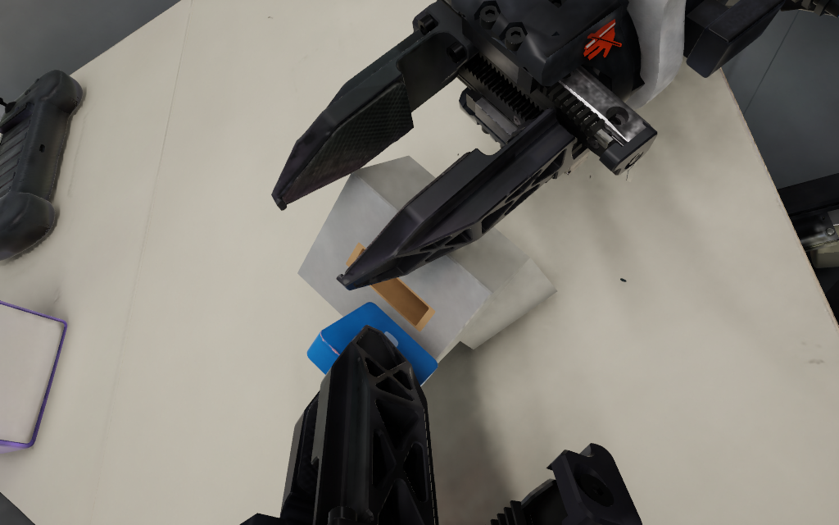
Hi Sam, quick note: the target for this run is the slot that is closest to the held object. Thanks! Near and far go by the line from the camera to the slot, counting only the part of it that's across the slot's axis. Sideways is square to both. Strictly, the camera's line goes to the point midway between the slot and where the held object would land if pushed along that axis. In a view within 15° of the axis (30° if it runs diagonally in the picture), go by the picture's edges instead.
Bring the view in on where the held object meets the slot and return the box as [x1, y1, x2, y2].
[310, 170, 570, 430]
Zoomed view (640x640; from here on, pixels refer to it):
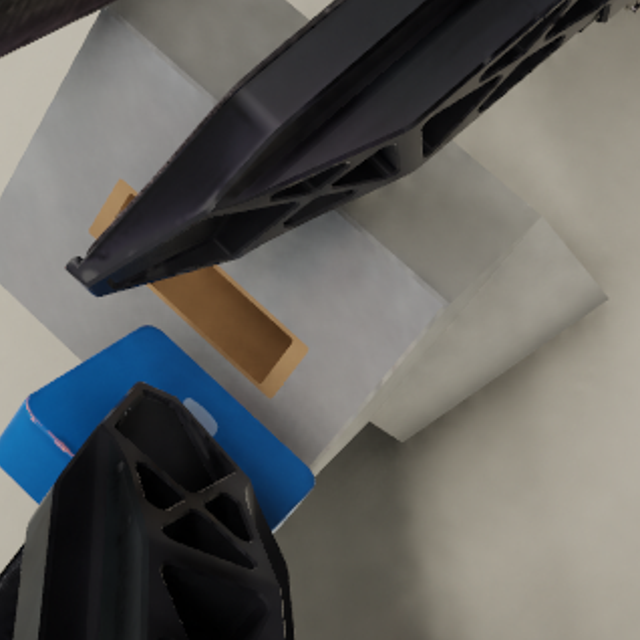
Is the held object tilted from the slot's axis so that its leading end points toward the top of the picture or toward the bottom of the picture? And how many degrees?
down, 1 degree
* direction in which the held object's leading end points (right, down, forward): [0.42, -0.24, 0.87]
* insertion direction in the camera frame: [0.47, -0.29, 0.83]
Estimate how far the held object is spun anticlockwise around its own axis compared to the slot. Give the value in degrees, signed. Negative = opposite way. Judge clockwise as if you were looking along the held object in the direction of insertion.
0
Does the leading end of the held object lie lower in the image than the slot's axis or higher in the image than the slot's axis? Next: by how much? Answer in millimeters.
lower, 17.0 mm
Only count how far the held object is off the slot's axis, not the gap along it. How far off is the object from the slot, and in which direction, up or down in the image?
17.0 mm down
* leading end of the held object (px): x=218, y=419
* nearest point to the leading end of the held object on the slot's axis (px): x=143, y=321
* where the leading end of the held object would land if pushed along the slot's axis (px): x=266, y=379
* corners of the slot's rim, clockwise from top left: x=130, y=192, x=294, y=340, x=260, y=384, x=101, y=239
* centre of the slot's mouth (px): x=195, y=288
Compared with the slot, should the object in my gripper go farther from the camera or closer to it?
It should go farther from the camera.
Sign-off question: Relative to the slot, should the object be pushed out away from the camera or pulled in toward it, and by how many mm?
Out away from the camera, 0.7 mm
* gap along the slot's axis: 14.0 mm
